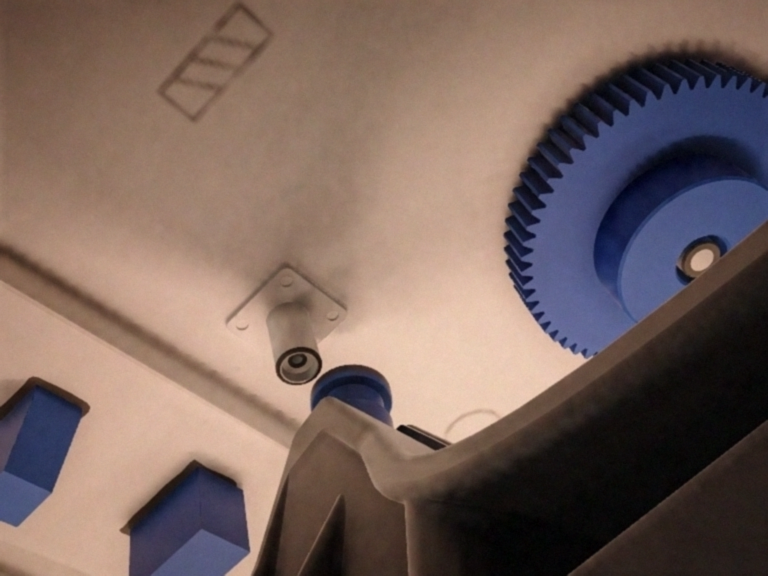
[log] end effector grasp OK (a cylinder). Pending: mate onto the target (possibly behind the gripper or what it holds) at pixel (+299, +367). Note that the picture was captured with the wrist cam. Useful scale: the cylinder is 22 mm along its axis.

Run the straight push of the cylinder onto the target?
No. Swing the cylinder's rear end 7 degrees right, pivoting on its leading end. Move the cylinder 8 mm left and 7 mm to the near side. Then slide it straight on.
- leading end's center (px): x=350, y=394
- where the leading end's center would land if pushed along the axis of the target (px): x=347, y=385
